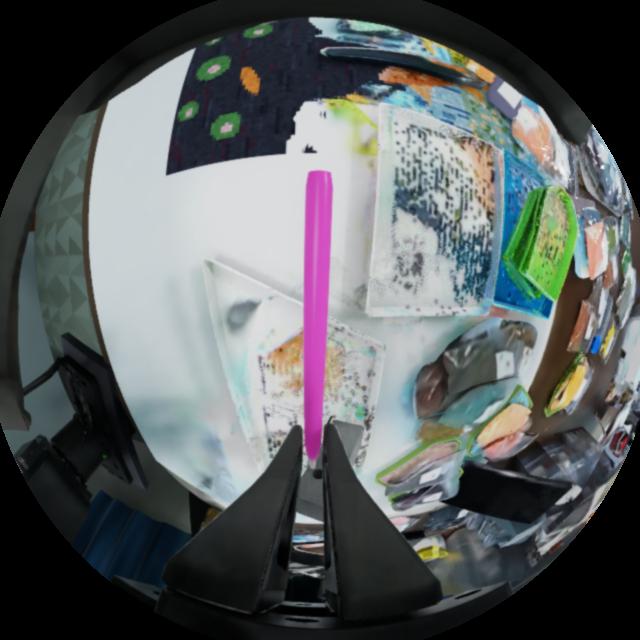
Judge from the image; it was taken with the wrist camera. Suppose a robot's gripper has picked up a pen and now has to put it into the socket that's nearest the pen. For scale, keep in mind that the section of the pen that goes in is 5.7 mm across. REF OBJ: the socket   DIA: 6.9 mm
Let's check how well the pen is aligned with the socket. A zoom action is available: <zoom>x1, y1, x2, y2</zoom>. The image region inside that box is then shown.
<zoom>250, 420, 350, 520</zoom>
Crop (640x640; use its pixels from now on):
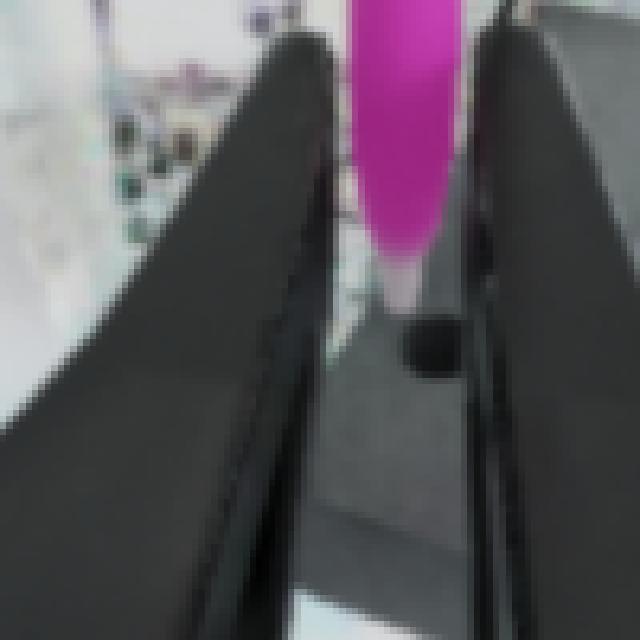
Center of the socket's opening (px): (440, 346)
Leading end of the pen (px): (399, 299)
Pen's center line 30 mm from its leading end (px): (404, 69)
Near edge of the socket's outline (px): (443, 379)
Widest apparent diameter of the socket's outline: 84 px
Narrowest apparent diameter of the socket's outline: 64 px
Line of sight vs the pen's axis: 31°
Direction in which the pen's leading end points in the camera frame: [-0.03, 0.92, 0.39]
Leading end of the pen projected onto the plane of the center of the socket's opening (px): (405, 364)

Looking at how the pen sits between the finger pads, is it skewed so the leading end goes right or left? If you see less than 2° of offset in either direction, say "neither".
neither

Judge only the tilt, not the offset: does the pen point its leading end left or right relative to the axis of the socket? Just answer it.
Left

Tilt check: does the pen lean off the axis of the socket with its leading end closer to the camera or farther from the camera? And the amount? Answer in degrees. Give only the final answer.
Farther, 6°

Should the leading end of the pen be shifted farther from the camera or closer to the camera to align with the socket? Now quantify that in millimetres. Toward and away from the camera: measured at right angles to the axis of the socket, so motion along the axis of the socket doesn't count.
Farther, 1.8 mm

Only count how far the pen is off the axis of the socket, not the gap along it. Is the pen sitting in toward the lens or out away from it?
in
